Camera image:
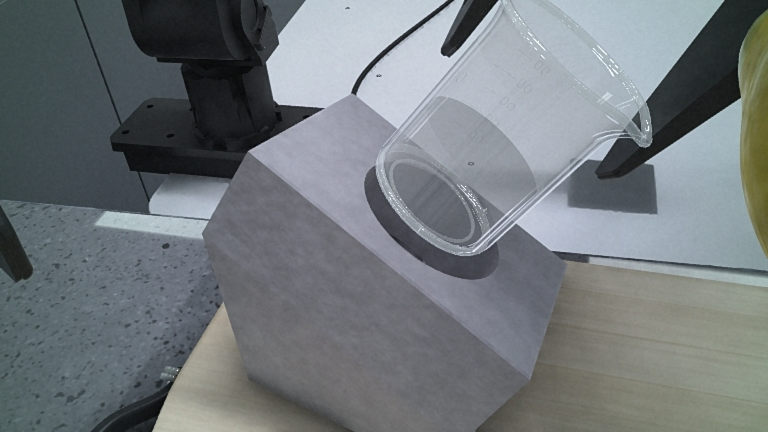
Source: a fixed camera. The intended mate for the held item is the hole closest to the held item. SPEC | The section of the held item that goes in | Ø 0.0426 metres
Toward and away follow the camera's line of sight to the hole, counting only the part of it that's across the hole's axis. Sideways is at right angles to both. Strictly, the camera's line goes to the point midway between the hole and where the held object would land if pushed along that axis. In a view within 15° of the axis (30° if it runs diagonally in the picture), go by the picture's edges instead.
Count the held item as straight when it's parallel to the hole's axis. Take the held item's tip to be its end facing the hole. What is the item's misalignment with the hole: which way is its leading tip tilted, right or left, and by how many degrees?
Left, 6 degrees
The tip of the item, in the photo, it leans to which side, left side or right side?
left
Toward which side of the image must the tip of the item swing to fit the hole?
Right
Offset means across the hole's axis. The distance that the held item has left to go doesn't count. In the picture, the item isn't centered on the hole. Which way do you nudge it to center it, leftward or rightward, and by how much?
Rightward, 3 mm
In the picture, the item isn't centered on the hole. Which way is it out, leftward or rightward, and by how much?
Leftward, 3 mm
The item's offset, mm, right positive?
-3 mm
